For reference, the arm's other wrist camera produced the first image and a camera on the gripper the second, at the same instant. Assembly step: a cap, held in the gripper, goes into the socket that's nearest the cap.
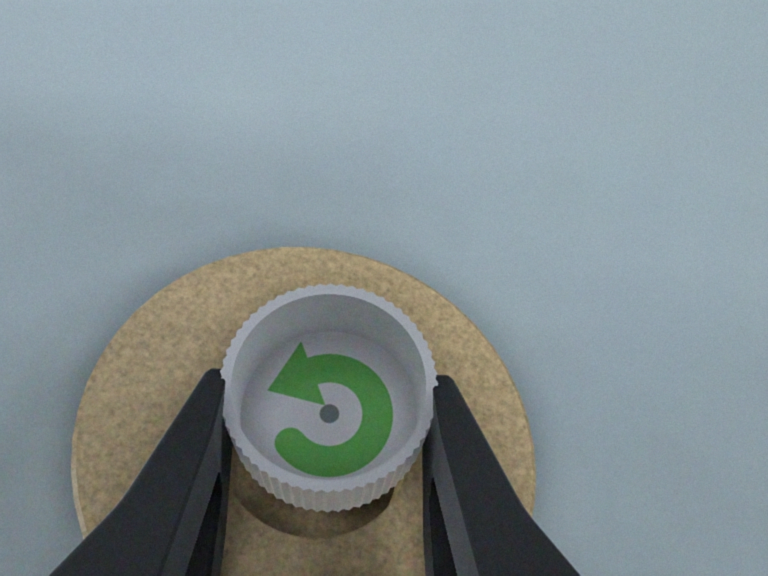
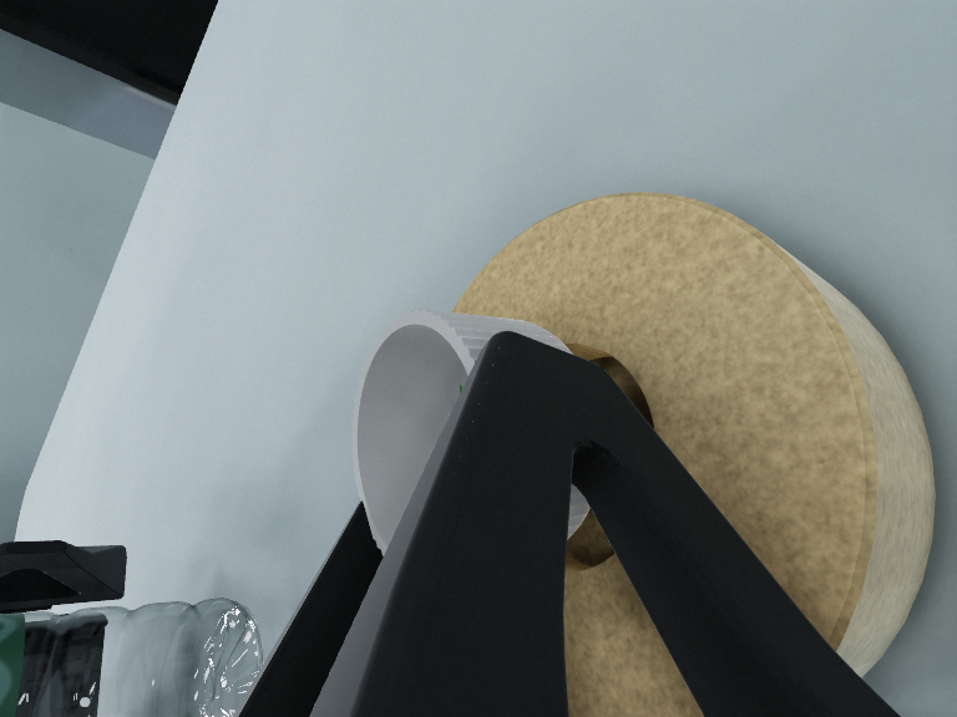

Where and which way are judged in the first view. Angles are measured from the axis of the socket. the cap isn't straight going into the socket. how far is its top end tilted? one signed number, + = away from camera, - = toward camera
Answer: -8°

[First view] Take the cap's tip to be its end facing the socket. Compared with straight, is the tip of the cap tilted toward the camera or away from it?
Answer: The tip is tilted 8° away from the camera.

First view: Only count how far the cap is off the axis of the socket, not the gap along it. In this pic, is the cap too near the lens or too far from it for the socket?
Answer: Too far

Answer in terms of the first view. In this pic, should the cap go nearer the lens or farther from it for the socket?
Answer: Nearer

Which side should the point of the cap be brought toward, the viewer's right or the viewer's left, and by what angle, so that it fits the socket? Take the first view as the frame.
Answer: The viewer's left, 6°

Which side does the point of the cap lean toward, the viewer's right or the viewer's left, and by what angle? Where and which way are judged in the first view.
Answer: The viewer's right, 6°

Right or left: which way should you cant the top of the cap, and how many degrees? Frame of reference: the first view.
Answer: Right, 6 degrees

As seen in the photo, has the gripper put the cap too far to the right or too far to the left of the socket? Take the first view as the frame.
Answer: It has put it too far to the right.

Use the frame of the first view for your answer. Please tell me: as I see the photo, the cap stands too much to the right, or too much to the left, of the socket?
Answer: Too much to the right

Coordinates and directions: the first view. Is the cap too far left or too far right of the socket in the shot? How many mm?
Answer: Right, 0.7 mm
